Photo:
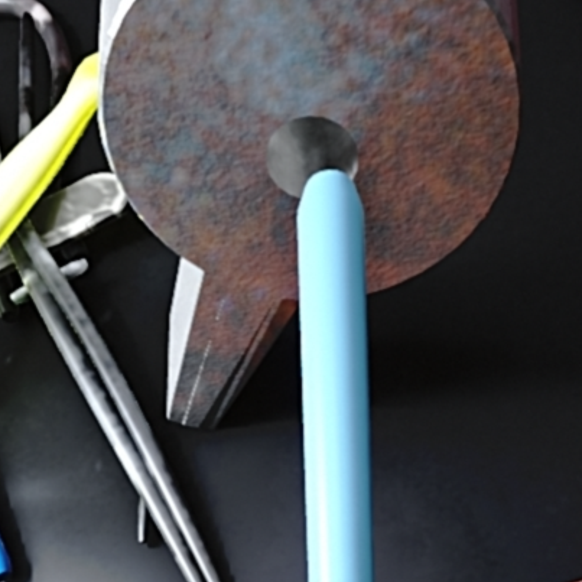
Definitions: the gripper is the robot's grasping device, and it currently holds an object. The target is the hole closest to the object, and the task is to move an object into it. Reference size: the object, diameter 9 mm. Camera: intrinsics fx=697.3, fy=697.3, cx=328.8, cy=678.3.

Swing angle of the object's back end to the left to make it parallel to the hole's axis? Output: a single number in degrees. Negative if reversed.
1
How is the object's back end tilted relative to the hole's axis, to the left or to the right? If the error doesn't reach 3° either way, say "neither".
neither
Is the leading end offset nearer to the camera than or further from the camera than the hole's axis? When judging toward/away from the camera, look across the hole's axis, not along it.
nearer
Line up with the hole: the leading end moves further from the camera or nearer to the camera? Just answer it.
further
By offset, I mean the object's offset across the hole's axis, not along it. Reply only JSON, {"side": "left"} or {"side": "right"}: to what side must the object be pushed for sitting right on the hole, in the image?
{"side": "left"}
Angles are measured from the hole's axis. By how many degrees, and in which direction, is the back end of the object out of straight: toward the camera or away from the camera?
4°, away from the camera
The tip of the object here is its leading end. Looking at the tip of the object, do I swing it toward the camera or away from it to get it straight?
Away
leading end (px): (330, 190)
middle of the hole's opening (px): (312, 160)
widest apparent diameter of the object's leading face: 56 px
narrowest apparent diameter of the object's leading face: 44 px
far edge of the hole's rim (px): (313, 199)
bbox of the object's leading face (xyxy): [302, 167, 358, 212]
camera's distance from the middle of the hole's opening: 12.6 cm
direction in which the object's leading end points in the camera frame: [-0.03, -0.99, 0.10]
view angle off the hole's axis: 44°
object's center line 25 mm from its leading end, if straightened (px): (332, 355)
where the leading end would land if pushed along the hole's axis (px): (329, 139)
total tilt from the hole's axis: 4°
